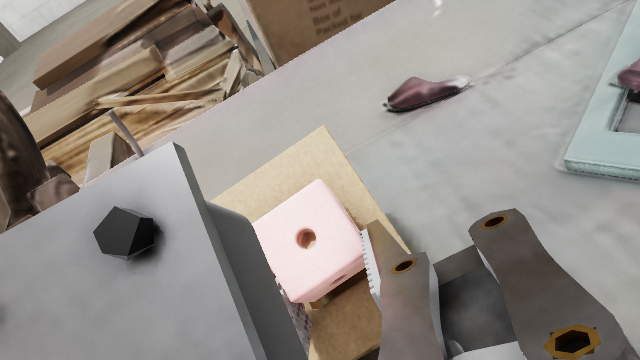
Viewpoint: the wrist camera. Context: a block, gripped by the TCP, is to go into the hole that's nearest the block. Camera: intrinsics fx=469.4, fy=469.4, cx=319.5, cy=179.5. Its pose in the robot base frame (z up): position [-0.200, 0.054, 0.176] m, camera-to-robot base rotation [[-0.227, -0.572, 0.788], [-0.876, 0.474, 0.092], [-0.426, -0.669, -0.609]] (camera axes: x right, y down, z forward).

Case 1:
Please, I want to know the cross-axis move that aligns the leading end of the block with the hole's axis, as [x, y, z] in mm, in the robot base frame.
[-2.1, 0.3, -1.4]

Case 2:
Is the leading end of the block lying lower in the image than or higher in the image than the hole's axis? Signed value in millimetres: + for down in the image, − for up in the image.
-2.5

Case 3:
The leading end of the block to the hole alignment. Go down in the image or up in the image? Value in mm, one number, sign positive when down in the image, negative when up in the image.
2.5

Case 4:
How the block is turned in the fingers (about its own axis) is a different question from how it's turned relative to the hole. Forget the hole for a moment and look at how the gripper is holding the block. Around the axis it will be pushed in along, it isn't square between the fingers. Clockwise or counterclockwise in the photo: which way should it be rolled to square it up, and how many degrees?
clockwise, 8 degrees

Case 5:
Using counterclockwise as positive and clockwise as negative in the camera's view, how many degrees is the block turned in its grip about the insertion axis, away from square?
+8°

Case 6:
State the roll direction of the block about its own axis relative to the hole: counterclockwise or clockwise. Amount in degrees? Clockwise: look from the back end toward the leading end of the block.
counterclockwise, 1°

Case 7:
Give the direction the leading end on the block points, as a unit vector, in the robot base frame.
[0.56, 0.01, -0.83]
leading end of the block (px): (324, 247)
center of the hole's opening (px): (326, 254)
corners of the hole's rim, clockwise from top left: (274, 242), (339, 199), (382, 266), (313, 311)
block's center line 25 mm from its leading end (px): (309, 240)
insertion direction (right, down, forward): [0.23, 0.23, 0.95]
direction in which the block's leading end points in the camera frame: [0.21, 0.24, 0.95]
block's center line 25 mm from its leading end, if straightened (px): (308, 240)
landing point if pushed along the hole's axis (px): (324, 247)
